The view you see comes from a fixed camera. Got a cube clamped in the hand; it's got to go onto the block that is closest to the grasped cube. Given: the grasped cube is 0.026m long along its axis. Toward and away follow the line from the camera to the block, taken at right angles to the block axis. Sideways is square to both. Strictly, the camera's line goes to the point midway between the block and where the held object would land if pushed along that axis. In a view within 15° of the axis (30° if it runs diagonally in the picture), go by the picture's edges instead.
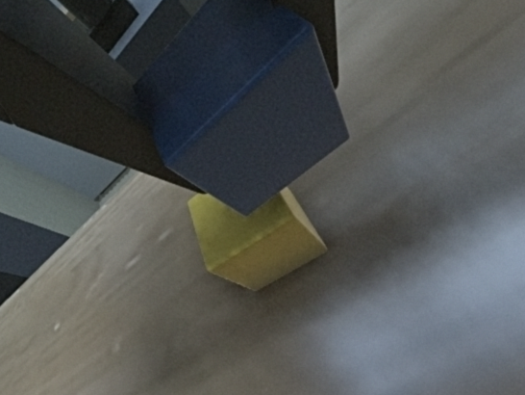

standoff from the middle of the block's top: 12 mm
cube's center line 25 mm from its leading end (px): [202, 67]
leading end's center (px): [266, 145]
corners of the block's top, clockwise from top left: [185, 201], [253, 147], [294, 216], [205, 272]
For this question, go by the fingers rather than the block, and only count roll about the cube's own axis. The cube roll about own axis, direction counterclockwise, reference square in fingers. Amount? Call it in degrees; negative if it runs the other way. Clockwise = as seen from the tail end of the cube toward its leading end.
+1
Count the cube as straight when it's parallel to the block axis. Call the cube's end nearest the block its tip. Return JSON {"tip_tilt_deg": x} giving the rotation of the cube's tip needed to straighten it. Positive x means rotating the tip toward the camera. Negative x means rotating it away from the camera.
{"tip_tilt_deg": 7}
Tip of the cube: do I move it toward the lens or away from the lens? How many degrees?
Toward the lens, 7°
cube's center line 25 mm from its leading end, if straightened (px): [196, 59]
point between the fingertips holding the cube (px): [265, 133]
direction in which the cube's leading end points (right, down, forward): [0.58, 0.29, 0.76]
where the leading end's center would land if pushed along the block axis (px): [287, 171]
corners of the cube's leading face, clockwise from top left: [205, 151], [285, 77], [352, 138], [245, 219]
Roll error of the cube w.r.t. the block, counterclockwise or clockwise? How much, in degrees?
counterclockwise, 3°
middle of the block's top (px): [230, 207]
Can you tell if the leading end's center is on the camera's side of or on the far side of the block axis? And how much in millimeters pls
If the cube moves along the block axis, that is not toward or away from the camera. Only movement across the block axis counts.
camera's side, 6 mm
